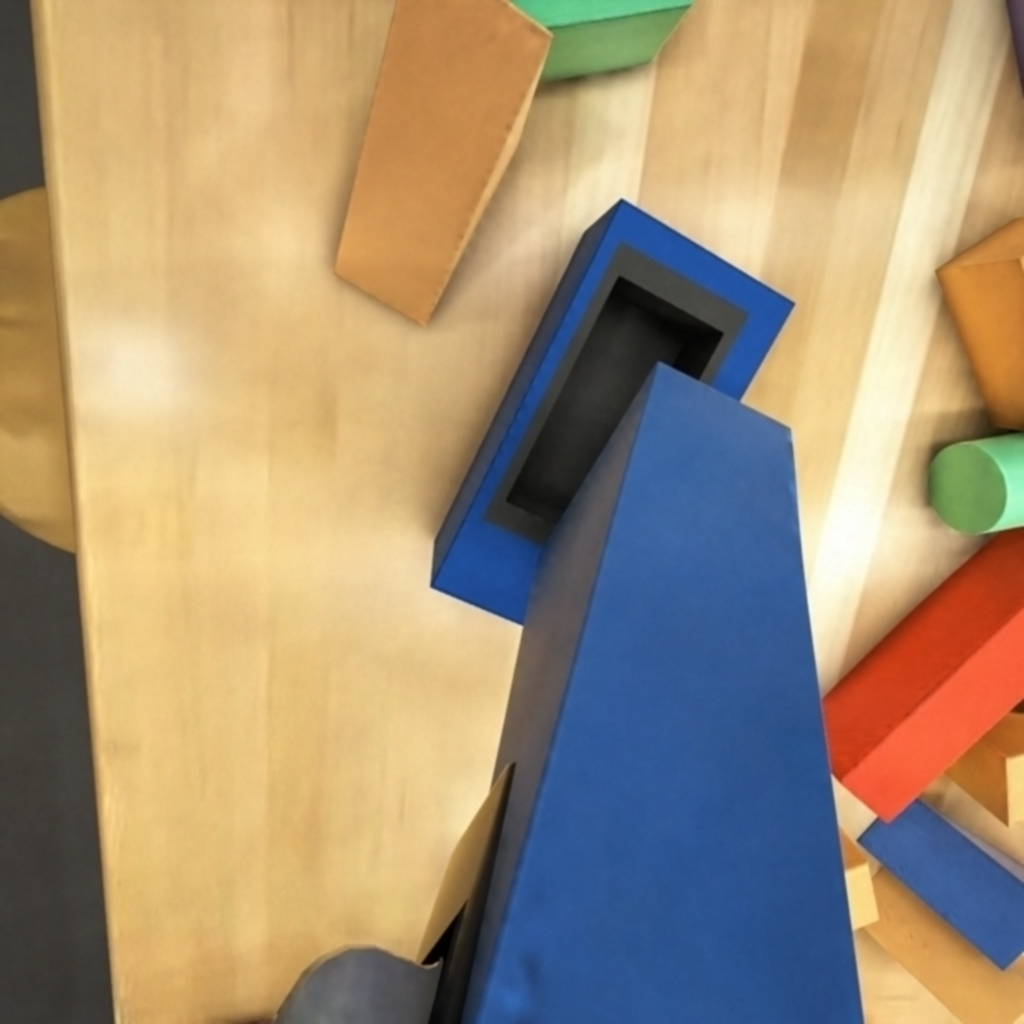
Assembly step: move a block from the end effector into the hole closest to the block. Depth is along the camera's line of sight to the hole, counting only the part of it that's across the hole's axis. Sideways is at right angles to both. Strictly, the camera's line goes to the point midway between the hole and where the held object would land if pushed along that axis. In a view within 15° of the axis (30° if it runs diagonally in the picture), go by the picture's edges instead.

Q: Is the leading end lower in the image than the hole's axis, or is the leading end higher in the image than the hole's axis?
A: lower
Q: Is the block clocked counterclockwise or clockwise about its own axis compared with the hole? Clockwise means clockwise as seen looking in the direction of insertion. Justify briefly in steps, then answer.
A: Across its leading end, its midline runs from (590, 469) to (703, 528)
Matched to the hole, that would run from (591, 467) to (702, 530)
So it's rolled about 2° counterclockwise
Answer: counterclockwise
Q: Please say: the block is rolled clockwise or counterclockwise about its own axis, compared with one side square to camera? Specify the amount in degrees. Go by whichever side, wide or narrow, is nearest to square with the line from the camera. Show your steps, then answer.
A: Across its leading end, its midline runs from (590, 469) to (703, 528)
Square to the camera, that would run from (584, 486) to (713, 512)
So it's rolled about 20° clockwise
Answer: clockwise, 20°
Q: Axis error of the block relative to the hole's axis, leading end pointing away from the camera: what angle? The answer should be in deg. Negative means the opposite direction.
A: 10
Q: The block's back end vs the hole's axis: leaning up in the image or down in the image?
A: down
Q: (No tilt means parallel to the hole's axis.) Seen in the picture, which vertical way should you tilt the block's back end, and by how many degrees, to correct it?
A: Up, 30°
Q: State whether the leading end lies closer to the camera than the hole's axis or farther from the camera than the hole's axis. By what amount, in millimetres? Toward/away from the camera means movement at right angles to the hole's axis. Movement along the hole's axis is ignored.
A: farther, 12.8 mm
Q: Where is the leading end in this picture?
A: (647, 499)
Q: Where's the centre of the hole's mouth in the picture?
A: (612, 418)
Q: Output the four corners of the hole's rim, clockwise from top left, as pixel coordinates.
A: (619, 273), (724, 333), (606, 548), (504, 501)
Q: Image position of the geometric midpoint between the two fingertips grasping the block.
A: (602, 862)
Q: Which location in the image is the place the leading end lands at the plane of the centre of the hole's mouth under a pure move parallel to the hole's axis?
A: (620, 479)
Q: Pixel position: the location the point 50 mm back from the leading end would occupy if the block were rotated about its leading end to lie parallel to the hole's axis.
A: (726, 558)
